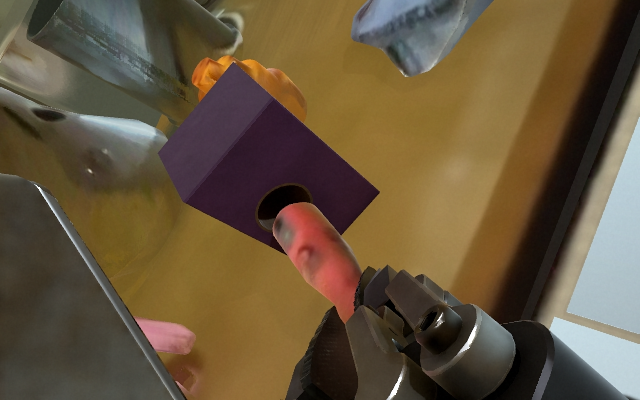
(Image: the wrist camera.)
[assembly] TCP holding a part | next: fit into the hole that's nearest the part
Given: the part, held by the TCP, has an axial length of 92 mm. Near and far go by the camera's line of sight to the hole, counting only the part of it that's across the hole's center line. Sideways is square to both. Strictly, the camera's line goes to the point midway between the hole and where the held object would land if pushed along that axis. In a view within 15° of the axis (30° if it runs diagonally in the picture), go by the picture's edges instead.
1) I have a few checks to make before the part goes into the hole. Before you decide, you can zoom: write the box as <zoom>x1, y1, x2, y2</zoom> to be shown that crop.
<zoom>230, 120, 390, 280</zoom>
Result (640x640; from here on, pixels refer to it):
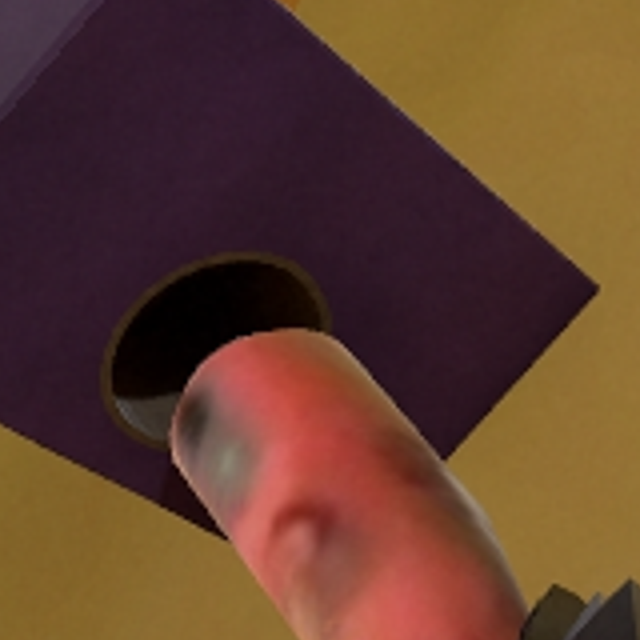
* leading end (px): (249, 388)
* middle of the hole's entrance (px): (220, 354)
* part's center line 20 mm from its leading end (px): (334, 502)
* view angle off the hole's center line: 44°
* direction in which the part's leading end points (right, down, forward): [-0.48, -0.55, 0.69]
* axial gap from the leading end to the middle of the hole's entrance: 3.2 mm
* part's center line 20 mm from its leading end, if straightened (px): (337, 498)
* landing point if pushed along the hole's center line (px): (236, 372)
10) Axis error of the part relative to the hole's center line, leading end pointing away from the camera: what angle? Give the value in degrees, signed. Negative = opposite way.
0
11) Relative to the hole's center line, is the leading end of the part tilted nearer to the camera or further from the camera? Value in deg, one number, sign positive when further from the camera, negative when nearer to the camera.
0
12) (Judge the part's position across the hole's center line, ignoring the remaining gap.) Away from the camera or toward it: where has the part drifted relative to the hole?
Away from it
